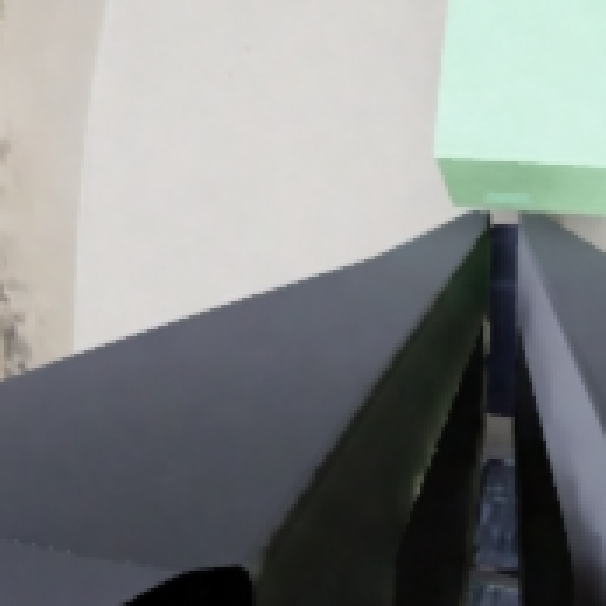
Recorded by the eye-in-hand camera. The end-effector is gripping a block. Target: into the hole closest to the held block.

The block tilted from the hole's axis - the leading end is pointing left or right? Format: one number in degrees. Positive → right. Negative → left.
-6
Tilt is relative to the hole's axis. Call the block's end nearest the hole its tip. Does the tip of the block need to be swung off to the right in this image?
Yes.
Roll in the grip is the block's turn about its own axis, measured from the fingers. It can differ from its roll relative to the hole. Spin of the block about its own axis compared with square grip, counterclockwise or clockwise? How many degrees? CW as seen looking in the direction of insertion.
Hard to tell from this view: somewhere between 35° clockwise and 5° counterclockwise. A closer look or another angle would help.
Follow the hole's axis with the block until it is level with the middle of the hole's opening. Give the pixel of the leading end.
(506, 203)
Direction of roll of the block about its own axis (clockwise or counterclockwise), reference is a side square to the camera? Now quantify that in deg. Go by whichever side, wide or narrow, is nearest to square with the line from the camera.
Can't tell exactly from this view: probably between 30° clockwise and 10° counterclockwise. A closer look or another angle would help.
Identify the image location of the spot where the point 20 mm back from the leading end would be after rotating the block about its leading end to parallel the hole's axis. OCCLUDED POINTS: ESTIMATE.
(494, 389)
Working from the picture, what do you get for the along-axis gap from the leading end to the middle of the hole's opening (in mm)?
3.2 mm
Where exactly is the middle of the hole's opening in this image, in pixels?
(507, 198)
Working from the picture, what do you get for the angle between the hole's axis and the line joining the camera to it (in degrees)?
77°
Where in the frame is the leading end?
(504, 228)
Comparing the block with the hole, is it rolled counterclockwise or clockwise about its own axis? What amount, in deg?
Unclear from this view: probably between 17° clockwise and 22° counterclockwise. I'd look again from closer, or from another side.
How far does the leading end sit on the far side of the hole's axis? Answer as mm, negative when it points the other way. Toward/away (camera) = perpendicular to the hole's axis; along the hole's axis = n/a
2.8
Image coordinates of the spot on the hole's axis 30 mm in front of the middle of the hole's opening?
(491, 446)
